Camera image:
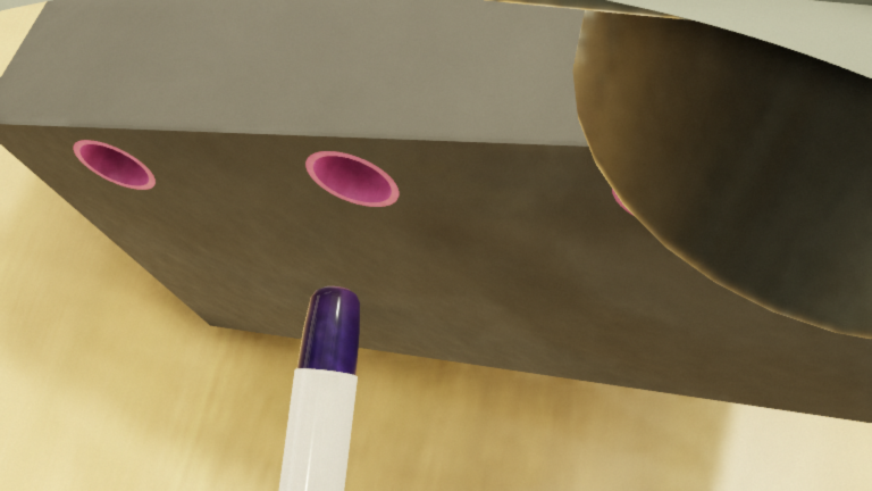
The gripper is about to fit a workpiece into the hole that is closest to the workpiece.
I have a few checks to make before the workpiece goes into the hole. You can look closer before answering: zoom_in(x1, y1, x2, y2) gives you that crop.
zoom_in(150, 61, 580, 491)
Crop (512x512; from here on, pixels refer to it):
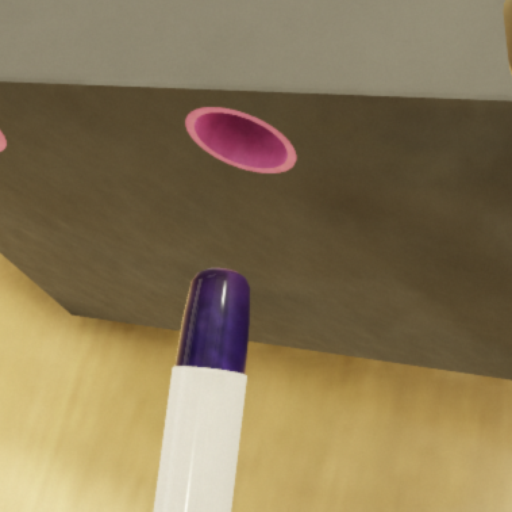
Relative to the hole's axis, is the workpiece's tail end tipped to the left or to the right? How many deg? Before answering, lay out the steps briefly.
Leading end at (222, 269)
30 mm back along its center line: (194, 485)
If it were straight, that would be at (144, 469)
The difference has a component of 54.0 px to the right
At about 7.49 px/mm, that's 54.0 / 7.49 = 7.2 mm
Its tail end leans asin(7.2 / 30) = 14° that way, so its leading end points to the left
=> Right, 14 deg
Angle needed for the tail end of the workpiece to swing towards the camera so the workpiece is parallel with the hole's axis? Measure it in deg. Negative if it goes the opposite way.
+11
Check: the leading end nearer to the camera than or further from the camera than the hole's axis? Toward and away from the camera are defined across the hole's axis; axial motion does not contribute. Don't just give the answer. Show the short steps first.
Leading end at (222, 269), hole at (240, 141)
Gap along the axis ≈ 18.6 mm
Pushed straight in, it lands at (265, 159)
Its miss has a component of 7.9 px further from the camera
Scale that way ≈ 3.08 px/mm
Offset = 7.9 / 3.08 = 2.6 mm
=> Further
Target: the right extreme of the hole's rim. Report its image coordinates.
(286, 159)
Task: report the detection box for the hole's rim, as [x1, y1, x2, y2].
[194, 112, 287, 168]
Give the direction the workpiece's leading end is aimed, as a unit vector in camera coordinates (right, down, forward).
[0.11, -0.97, 0.22]
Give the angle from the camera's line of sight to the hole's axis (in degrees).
63 deg
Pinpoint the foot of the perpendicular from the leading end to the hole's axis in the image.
(196, 251)
